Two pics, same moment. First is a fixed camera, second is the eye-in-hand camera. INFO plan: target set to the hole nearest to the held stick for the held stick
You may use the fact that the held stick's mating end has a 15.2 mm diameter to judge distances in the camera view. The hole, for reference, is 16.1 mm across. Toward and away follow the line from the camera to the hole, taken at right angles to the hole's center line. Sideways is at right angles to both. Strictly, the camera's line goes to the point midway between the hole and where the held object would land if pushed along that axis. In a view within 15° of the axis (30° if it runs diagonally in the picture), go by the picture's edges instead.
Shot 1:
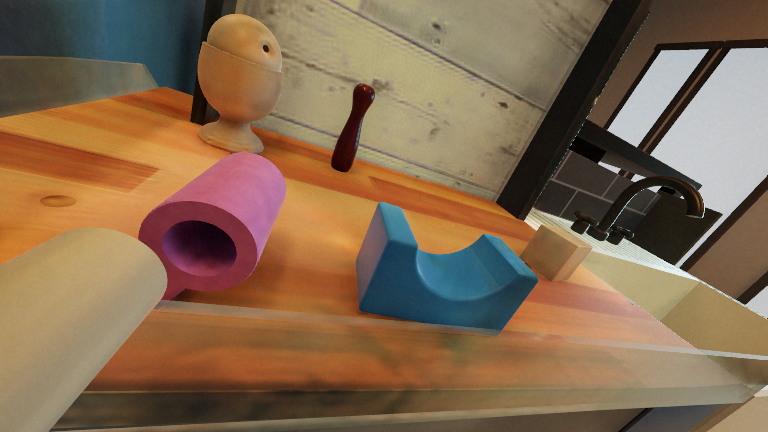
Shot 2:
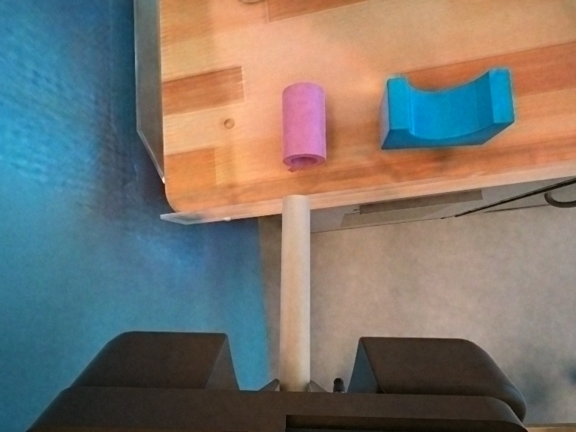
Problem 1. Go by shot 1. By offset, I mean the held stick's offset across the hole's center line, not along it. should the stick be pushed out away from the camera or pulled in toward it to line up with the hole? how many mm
pushed out away from the camera, 9 mm
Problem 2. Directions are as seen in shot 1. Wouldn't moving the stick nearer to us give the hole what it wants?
No
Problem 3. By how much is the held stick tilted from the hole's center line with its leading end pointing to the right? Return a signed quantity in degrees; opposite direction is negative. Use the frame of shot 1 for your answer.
2
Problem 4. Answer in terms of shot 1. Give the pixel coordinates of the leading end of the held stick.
[110, 272]
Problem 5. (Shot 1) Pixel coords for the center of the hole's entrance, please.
[200, 249]
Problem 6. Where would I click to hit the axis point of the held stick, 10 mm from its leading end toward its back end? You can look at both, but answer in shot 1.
[46, 323]
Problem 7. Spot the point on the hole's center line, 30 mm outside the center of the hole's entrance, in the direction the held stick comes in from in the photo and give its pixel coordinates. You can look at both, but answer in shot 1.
[112, 362]
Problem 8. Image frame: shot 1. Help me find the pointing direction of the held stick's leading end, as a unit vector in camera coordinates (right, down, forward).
[-0.15, -0.39, 0.91]
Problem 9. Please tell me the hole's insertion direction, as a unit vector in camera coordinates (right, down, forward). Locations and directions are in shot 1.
[-0.14, -0.45, 0.88]
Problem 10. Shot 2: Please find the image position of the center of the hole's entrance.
[304, 161]
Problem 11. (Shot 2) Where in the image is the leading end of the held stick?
[296, 197]
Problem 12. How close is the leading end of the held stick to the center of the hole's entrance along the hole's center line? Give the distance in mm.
24 mm
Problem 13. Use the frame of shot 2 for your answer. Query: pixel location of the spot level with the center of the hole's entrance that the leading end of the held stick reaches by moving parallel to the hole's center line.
[295, 155]
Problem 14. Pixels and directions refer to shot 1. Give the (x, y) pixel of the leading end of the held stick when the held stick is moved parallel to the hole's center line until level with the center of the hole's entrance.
[189, 203]
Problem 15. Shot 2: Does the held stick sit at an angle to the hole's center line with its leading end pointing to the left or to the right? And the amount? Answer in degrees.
1 deg right
